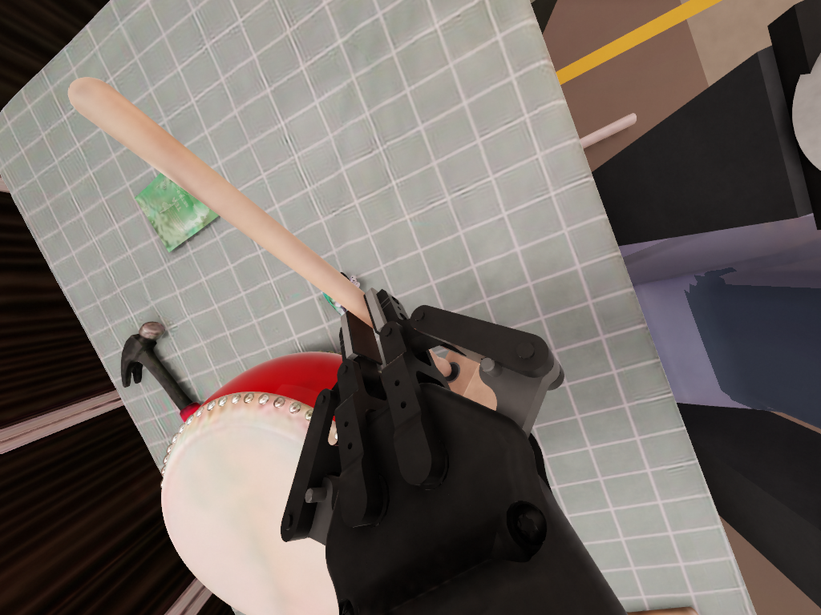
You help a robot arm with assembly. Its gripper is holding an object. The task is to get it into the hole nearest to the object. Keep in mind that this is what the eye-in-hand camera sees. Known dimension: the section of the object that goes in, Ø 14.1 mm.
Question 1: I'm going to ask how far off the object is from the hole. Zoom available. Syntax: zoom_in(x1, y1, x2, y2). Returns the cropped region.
zoom_in(400, 320, 500, 420)
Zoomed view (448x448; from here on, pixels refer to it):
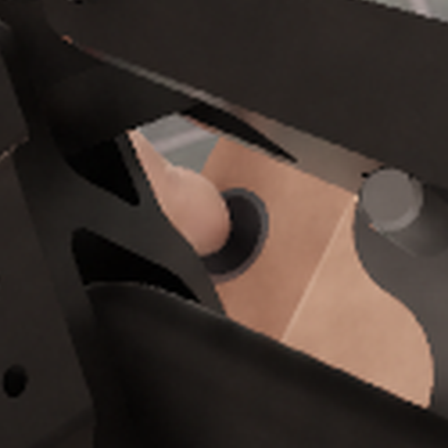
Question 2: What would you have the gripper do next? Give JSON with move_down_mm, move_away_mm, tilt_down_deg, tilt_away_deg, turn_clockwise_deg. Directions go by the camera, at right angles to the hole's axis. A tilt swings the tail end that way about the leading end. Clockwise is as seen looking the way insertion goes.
{"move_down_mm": -1.2, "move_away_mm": 0.3, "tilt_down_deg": 1, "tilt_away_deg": 0, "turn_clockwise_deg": 0}
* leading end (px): [217, 237]
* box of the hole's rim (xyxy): [191, 196, 260, 275]
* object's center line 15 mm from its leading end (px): [169, 199]
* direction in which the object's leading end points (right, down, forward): [0.66, 0.58, 0.48]
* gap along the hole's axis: 2 mm
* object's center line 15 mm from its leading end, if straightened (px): [169, 200]
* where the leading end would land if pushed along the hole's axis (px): [222, 241]
